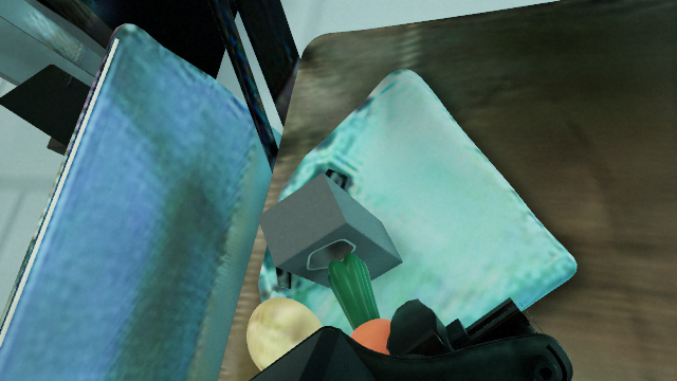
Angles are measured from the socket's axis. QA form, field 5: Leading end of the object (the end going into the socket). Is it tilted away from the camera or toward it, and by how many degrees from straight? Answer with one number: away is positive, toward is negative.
10°
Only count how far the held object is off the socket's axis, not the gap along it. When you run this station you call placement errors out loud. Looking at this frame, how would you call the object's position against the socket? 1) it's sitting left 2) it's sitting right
2
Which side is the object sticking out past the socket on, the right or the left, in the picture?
right
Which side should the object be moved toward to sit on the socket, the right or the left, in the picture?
left
